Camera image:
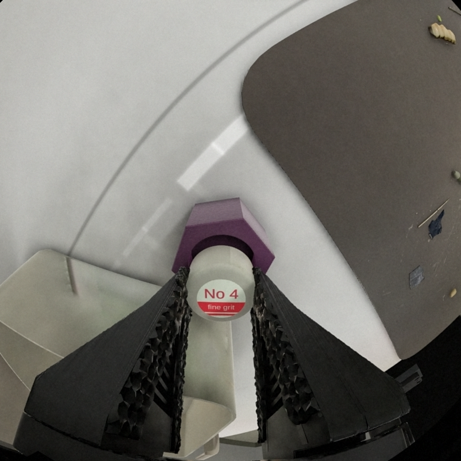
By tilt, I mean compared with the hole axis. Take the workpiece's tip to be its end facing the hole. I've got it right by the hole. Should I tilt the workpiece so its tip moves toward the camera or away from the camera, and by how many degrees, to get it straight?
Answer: Tip toward the camera, 4°
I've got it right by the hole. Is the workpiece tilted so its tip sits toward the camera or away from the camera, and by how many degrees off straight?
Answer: Tip away from the camera, 4°
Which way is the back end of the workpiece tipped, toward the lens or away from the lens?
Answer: Toward the lens
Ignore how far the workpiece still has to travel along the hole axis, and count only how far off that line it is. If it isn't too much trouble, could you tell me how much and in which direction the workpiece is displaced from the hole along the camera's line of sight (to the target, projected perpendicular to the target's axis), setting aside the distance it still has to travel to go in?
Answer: 3.4 mm away from the camera
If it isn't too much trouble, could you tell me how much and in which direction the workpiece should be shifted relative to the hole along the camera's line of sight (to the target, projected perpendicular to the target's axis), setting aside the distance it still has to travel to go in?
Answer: 3.4 mm toward the camera
